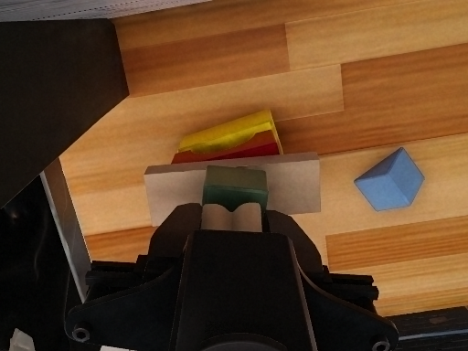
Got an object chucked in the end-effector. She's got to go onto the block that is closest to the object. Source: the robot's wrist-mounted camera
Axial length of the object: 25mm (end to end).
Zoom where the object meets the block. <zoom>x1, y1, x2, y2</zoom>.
<zoom>160, 150, 290, 280</zoom>
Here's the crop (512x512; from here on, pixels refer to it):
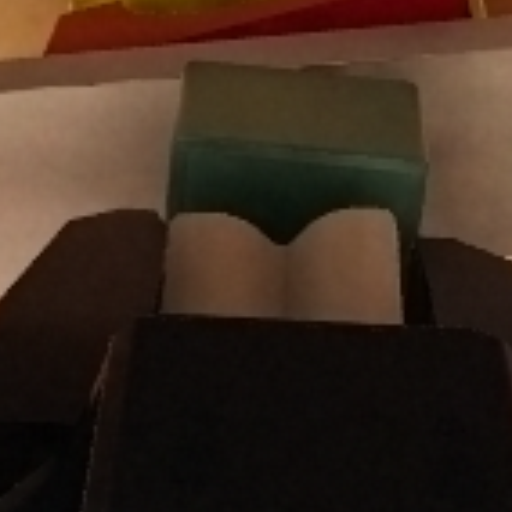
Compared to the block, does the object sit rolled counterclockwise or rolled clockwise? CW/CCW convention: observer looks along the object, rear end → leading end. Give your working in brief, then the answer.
Across its leading end, its midline runs from (174, 291) to (396, 289)
Matched to the block, that would run from (174, 280) to (394, 300)
So it's rolled about 8° counterclockwise
Answer: counterclockwise
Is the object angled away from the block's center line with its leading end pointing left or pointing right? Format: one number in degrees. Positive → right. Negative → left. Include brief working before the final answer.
Leading end at (285, 290)
10 mm back along its center line: (283, 354)
If it were straight, that would be at (285, 332)
The difference has a component of 1.1 px left
At about 9.49 px/mm, that's 1.1 / 9.49 = 0.1 mm
Its rear end leans asin(0.1 / 10) = 1° that way, so its leading end points right
Answer: 1
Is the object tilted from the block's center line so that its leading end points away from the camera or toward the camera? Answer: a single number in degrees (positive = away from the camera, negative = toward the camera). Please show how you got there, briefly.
Leading end at (285, 290)
10 mm back along its center line: (283, 354)
If it were straight, that would be at (285, 332)
The difference has a component of 24.5 px away from the camera
At about 8.48 px/mm, that's 24.5 / 8.48 = 2.9 mm
Its rear end leans asin(2.9 / 10) = 17° that way, so its leading end points toward the camera
Answer: -17
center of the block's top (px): (286, 266)
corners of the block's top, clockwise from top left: (172, 136), (429, 163), (394, 390), (150, 366)
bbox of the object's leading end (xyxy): [167, 203, 397, 370]
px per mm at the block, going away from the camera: 8.0
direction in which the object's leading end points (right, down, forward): [0.01, -0.60, 0.80]
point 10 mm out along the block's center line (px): (286, 306)
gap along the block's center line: 6.8 mm
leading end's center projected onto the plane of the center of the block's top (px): (285, 263)
